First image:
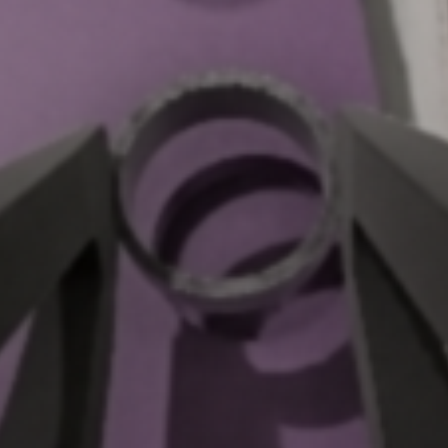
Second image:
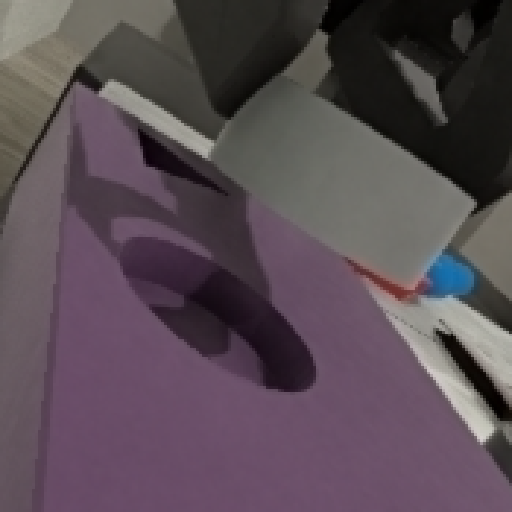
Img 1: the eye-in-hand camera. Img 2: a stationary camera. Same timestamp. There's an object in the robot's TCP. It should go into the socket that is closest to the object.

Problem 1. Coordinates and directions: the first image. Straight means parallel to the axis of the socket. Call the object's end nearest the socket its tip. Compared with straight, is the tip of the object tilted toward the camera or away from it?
The tip is tilted 5° away from the camera.

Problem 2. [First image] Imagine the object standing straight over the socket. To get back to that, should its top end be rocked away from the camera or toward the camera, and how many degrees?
Away from the camera, 5 degrees.

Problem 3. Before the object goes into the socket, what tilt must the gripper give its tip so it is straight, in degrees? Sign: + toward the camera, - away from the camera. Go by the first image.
+5°

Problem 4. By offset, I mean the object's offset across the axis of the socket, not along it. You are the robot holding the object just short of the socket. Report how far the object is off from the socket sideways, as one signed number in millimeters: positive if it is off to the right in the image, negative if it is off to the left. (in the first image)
-2.4 mm

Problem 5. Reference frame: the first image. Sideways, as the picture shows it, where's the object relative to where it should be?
Too far left
